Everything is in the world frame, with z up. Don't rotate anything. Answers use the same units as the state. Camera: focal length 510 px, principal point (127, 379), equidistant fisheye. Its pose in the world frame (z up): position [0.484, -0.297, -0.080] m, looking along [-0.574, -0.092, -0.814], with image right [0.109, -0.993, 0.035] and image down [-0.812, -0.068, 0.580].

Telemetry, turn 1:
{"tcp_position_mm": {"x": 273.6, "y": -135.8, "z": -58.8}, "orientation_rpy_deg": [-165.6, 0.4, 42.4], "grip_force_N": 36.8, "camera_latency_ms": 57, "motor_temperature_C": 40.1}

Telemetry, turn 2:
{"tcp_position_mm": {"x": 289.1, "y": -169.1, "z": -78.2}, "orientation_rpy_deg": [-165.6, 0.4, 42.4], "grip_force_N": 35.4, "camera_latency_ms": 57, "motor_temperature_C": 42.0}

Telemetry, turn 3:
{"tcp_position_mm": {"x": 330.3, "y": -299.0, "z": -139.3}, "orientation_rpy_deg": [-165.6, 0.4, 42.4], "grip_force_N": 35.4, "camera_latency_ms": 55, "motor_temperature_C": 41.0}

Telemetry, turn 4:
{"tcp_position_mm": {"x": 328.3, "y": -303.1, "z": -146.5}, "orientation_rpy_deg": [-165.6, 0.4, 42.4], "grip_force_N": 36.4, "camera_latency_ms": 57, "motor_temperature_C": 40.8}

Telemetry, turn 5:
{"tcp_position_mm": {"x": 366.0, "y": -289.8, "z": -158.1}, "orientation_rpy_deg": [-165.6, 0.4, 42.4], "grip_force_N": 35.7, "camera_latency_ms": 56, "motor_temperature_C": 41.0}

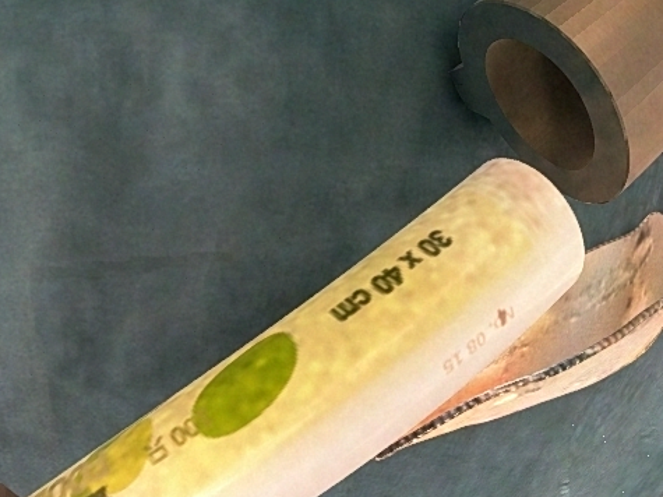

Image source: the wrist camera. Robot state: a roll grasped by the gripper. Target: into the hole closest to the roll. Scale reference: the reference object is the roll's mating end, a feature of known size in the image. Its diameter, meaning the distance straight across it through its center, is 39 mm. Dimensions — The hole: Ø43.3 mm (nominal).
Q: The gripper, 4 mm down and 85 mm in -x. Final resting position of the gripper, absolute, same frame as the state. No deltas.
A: {"x": 281.0, "y": -289.8, "z": -162.1}

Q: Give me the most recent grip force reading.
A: 35.7 N

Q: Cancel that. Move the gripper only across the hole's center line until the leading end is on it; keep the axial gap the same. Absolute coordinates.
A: {"x": 375.7, "y": -278.8, "z": -176.3}
